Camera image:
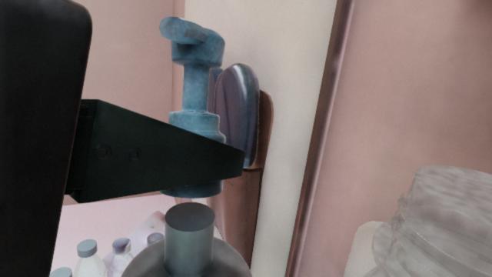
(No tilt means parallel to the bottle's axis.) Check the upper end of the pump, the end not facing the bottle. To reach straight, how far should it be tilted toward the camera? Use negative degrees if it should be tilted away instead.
16.6°
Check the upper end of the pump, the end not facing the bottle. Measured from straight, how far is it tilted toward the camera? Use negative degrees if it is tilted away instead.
-16.6°
